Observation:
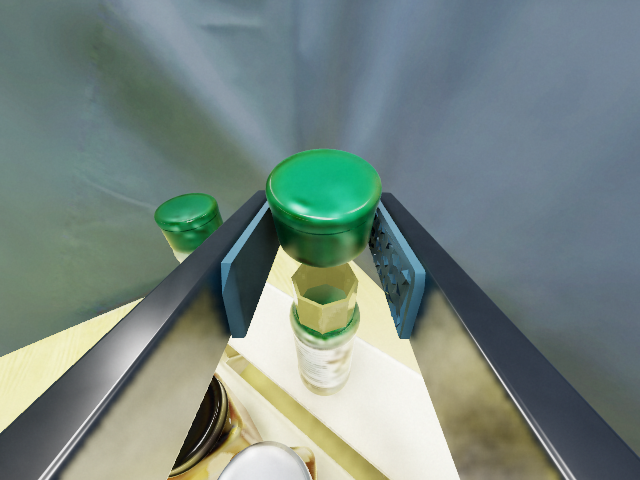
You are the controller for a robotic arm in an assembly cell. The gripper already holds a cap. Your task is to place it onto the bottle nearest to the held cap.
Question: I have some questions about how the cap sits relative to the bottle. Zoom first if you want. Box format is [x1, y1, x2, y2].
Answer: [230, 150, 460, 380]
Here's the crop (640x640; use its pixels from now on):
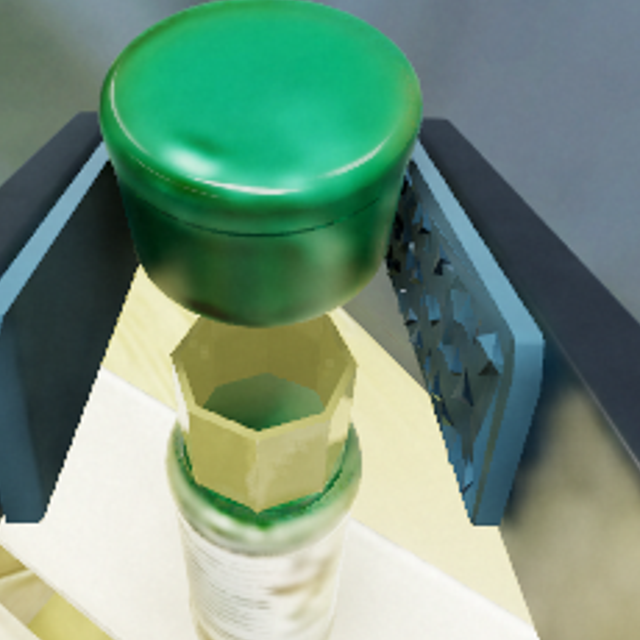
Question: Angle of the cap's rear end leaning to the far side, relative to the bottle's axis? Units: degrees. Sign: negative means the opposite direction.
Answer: -11
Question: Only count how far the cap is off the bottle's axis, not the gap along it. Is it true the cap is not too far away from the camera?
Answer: No
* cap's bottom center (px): [260, 220]
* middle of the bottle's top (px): [262, 359]
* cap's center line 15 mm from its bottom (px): [260, 136]
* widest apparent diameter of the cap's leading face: 257 px
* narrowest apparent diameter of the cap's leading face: 195 px
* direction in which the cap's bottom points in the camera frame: [0.02, 0.62, 0.79]
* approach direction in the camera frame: [0.02, 0.75, 0.66]
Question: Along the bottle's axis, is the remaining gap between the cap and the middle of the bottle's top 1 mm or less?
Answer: no
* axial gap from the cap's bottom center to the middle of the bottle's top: 24.4 mm
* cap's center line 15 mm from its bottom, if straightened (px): [259, 122]
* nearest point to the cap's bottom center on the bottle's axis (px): [262, 238]
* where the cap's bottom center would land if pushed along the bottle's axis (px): [261, 340]
